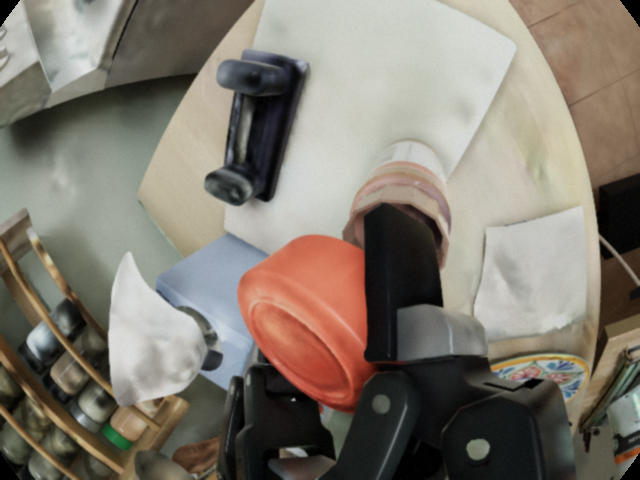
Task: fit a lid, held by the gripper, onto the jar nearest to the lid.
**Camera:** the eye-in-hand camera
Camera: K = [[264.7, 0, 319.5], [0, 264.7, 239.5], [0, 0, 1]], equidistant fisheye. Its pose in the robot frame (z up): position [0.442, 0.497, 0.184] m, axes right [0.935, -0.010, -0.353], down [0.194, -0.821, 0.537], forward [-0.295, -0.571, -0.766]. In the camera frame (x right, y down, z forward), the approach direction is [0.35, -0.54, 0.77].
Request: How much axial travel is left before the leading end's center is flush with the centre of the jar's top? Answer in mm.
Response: 43.7 mm
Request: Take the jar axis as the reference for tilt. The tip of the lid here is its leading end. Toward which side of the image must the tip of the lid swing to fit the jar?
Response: Left
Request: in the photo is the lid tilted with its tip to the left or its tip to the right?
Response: right
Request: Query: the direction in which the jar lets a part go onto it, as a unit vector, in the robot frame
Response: [0.00, 0.00, -1.00]
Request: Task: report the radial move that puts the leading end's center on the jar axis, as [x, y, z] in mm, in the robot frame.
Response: [11.7, -2.3, 0.0]
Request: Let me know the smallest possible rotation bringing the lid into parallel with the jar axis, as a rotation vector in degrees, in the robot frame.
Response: [3, 18, 0]
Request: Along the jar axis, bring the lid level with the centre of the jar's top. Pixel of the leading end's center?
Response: [369, 239]
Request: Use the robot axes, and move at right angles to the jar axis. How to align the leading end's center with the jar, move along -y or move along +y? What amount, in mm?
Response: -y, 2.3 mm
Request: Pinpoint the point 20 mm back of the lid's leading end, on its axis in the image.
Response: [297, 354]
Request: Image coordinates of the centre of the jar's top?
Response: [394, 249]
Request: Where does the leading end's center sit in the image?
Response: [339, 313]
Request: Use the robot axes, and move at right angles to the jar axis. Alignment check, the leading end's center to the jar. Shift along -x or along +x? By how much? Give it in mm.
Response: +x, 11.7 mm
